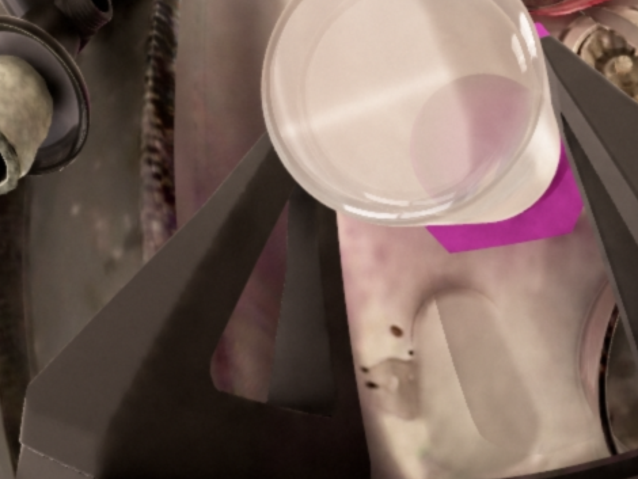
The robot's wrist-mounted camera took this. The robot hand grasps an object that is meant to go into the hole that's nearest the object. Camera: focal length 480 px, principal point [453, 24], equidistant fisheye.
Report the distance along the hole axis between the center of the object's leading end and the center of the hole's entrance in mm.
Can't tell exactly when looking along the axis: about 2 to 24 mm. A side view would help.
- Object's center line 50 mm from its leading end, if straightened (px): [483, 185]
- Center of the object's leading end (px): [482, 145]
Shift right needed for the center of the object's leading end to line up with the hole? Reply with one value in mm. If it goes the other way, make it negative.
+5.0
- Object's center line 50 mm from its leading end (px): [468, 135]
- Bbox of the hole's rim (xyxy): [414, 65, 572, 218]
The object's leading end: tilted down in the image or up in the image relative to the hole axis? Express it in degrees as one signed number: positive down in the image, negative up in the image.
+17.3
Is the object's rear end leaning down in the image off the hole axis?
No
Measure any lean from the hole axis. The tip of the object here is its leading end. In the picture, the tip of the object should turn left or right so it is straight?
left
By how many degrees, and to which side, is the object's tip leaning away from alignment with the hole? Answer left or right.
5.5 degrees, right
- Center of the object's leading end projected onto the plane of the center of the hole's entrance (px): [482, 140]
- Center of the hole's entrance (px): [493, 145]
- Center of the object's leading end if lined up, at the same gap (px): [494, 150]
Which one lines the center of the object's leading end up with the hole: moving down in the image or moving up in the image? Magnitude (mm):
Down, 2.2 mm
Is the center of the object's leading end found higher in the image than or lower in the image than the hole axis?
Higher
